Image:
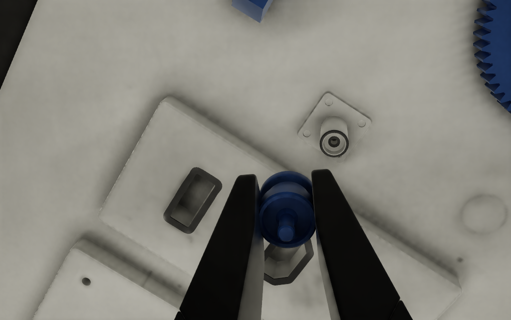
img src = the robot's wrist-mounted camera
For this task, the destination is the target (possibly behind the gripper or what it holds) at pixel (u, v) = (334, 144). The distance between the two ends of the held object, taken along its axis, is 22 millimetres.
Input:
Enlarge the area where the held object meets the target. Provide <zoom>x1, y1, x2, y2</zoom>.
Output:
<zoom>190, 70, 360, 240</zoom>
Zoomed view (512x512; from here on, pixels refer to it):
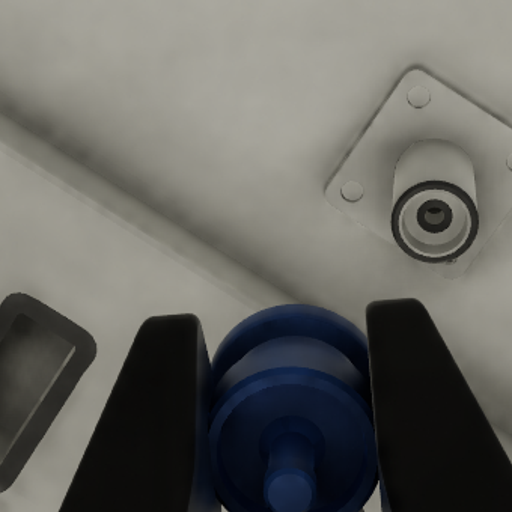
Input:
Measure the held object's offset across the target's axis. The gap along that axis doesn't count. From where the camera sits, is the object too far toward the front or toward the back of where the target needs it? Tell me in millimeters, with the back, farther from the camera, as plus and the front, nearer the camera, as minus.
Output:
+5 mm
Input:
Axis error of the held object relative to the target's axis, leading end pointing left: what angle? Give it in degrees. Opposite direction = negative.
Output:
3.2
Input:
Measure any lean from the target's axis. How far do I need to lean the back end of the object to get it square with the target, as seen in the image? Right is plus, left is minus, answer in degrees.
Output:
-3.2°
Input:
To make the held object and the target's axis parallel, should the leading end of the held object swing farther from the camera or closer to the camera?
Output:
closer
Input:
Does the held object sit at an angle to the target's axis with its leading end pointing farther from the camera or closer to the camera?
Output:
farther
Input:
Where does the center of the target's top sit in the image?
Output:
(434, 223)
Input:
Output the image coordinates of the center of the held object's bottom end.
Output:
(295, 386)
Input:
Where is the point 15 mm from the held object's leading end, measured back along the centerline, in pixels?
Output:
(292, 455)
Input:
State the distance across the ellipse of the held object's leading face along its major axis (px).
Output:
177
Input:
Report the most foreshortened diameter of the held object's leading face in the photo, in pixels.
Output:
165
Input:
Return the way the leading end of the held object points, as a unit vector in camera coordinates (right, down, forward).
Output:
[0.07, -0.26, 0.96]
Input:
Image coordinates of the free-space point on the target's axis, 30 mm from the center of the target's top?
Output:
(435, 345)
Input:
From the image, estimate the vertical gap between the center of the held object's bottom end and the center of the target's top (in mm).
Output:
29
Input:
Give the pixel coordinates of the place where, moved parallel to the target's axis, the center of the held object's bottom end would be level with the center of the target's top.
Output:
(318, 265)
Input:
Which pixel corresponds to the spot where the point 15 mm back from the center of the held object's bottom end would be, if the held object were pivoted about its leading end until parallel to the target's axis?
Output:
(279, 471)
